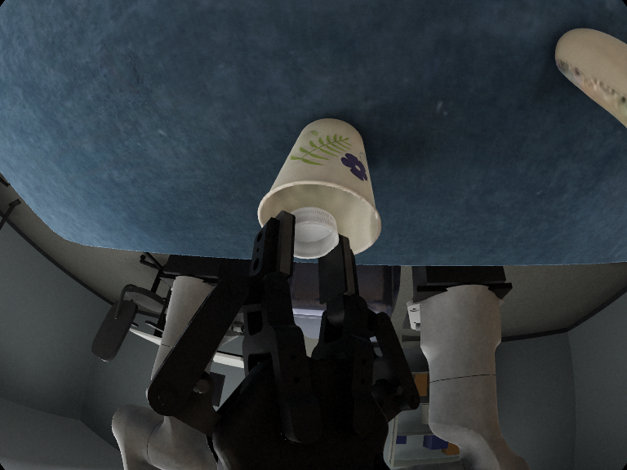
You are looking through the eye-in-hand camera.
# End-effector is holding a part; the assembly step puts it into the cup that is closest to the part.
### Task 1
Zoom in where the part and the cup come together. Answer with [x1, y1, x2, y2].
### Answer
[180, 70, 420, 310]
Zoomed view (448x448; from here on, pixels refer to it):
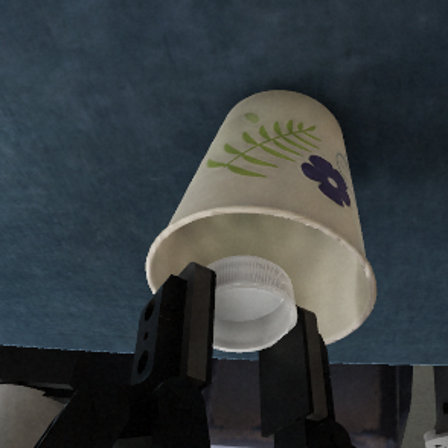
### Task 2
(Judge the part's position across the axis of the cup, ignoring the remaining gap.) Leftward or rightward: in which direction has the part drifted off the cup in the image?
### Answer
Leftward
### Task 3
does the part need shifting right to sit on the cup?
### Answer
yes
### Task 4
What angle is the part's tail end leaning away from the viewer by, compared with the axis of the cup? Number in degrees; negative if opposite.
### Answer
-5
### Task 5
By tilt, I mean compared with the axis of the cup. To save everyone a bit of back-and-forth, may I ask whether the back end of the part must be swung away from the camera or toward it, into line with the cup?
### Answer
Away
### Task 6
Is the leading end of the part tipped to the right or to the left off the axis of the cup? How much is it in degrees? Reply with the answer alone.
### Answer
Left, 10°
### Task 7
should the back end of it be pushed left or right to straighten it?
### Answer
left
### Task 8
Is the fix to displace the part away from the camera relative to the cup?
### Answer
Yes
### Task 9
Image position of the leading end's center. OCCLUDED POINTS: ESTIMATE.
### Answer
(240, 288)
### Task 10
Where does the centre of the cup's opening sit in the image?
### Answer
(259, 292)
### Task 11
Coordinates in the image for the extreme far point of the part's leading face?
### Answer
(237, 318)
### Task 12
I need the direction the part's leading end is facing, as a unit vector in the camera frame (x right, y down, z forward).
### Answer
[-0.06, -0.77, 0.64]
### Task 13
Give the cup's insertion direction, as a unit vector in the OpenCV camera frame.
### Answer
[0.13, -0.81, 0.58]
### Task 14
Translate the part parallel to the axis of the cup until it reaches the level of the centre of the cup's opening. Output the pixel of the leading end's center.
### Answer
(242, 280)
